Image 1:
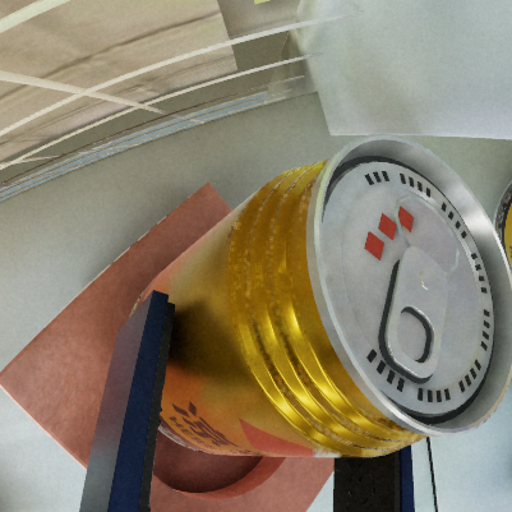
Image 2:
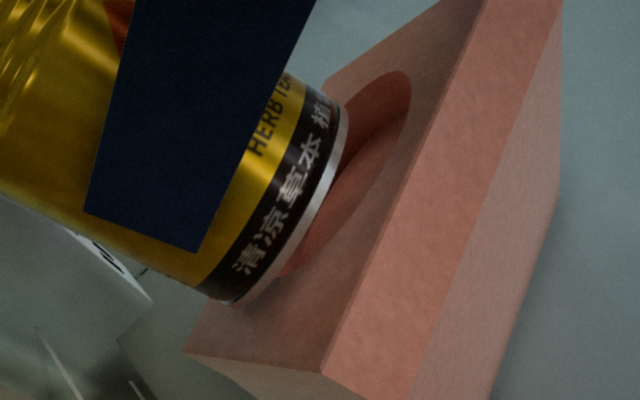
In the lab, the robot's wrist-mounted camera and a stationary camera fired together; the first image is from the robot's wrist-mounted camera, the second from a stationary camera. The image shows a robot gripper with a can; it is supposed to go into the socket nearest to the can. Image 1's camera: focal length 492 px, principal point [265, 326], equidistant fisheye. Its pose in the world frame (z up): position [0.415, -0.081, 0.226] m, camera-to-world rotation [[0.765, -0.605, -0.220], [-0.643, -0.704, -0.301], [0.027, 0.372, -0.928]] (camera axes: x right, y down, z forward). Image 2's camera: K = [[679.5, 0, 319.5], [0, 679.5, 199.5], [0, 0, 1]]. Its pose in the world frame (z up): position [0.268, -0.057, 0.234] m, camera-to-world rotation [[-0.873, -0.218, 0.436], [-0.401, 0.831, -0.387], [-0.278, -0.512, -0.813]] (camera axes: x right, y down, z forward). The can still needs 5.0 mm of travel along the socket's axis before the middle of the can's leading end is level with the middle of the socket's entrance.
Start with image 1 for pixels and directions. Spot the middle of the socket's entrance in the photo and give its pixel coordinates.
[220, 400]

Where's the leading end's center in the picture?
[218, 354]

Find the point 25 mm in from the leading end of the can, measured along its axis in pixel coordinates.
[257, 341]

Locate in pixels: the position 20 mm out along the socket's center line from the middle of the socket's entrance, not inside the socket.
[250, 400]

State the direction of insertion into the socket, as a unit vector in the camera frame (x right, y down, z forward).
[-0.54, 0.13, 0.83]

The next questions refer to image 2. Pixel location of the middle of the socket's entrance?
[330, 171]

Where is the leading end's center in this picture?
[284, 204]

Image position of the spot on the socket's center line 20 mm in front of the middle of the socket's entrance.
[272, 132]

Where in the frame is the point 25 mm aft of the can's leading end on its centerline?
[206, 162]

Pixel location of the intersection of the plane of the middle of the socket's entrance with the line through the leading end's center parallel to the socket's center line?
[298, 213]

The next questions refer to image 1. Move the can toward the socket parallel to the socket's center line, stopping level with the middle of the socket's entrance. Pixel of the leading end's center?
[211, 356]

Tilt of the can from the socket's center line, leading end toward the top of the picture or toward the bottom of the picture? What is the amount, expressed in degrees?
Down, 4.3°

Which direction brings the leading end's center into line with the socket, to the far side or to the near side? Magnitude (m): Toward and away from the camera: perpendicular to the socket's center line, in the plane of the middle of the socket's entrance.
Far side, 0.0018 m

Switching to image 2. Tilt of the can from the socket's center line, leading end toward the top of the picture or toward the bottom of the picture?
Up

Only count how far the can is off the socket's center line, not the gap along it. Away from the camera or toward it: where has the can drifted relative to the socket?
Away from it

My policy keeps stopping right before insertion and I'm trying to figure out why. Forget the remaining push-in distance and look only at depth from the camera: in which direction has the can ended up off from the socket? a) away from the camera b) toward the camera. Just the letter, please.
a

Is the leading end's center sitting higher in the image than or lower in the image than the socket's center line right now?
Lower
